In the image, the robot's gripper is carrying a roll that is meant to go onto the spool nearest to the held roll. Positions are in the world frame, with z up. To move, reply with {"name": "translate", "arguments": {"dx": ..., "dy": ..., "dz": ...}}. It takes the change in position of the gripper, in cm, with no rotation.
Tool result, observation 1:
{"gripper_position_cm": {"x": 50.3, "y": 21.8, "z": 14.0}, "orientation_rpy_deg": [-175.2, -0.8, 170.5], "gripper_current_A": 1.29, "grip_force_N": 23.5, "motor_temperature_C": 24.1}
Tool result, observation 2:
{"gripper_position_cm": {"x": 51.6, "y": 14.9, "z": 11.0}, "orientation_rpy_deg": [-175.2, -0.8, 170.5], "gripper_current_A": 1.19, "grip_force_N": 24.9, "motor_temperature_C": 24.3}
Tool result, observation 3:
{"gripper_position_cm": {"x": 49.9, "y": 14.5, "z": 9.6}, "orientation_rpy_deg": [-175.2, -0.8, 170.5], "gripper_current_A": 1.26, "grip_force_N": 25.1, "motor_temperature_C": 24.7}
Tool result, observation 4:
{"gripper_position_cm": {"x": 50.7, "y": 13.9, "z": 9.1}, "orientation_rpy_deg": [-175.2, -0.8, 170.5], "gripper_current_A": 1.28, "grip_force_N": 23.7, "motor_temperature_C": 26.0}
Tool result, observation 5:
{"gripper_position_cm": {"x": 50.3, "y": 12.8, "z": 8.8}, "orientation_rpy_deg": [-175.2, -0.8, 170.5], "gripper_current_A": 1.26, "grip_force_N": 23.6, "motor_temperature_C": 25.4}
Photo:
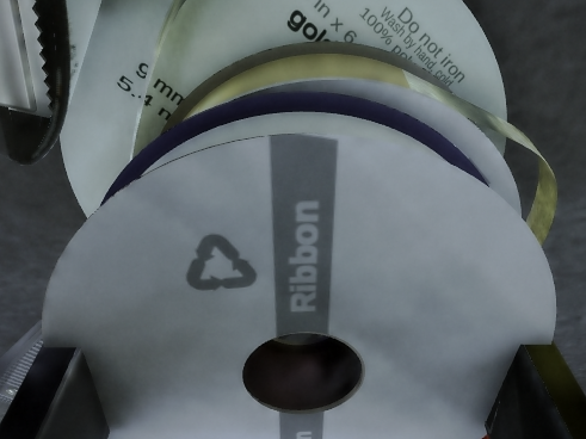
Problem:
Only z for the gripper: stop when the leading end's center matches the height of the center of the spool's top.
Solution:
{"name": "translate", "arguments": {"dx": 0.0, "dy": 0.0, "dz": -0.9}}
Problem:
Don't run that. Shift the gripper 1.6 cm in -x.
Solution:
{"name": "translate", "arguments": {"dx": -1.6, "dy": 0.0, "dz": 0.0}}
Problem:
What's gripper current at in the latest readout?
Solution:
1.26 A
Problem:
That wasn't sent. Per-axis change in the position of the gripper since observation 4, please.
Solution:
{"x": -0.4, "y": -1.1, "z": -0.3}
